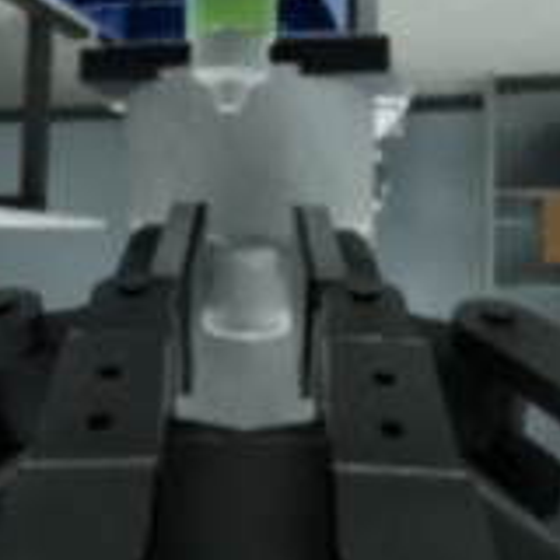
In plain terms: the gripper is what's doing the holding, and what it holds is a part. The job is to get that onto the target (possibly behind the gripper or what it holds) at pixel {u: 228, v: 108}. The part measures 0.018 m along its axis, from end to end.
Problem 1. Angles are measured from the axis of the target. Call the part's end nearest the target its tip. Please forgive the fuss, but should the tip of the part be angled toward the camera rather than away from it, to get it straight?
No

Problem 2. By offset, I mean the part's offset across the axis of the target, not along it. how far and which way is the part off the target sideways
4.6 mm right

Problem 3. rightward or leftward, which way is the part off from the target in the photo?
rightward
